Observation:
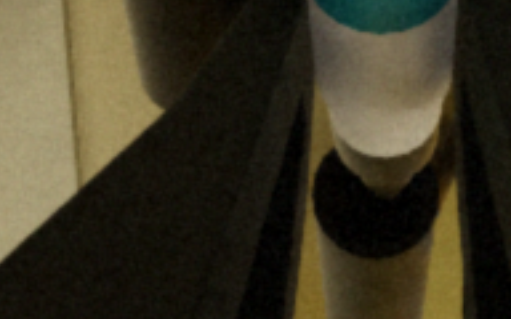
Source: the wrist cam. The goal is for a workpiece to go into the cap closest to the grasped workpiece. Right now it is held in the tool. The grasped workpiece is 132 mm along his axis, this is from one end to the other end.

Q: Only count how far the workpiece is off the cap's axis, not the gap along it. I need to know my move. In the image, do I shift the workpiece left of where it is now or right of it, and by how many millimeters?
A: Left of it, 1.5 mm

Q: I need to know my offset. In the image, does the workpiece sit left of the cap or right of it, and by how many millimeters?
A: Right of it, 1.5 mm

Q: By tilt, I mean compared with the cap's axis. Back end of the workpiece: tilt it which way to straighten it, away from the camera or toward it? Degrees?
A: Away from the camera, 4°

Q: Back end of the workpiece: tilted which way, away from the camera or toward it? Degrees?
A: Toward the camera, 4°

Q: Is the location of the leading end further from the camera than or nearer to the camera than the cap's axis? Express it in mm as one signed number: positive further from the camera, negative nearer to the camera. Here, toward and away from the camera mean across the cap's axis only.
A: -0.5

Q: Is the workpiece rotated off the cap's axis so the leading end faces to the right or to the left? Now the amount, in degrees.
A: Right, 1°

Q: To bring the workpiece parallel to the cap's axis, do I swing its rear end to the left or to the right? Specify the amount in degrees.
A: Right, 1°
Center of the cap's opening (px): (375, 191)
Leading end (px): (386, 190)
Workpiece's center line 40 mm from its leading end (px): (383, 44)
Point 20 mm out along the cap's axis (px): (376, 115)
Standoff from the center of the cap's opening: 1.2 mm
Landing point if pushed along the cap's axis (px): (386, 195)
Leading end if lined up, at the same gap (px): (375, 187)
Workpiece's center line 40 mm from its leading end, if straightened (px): (391, 20)
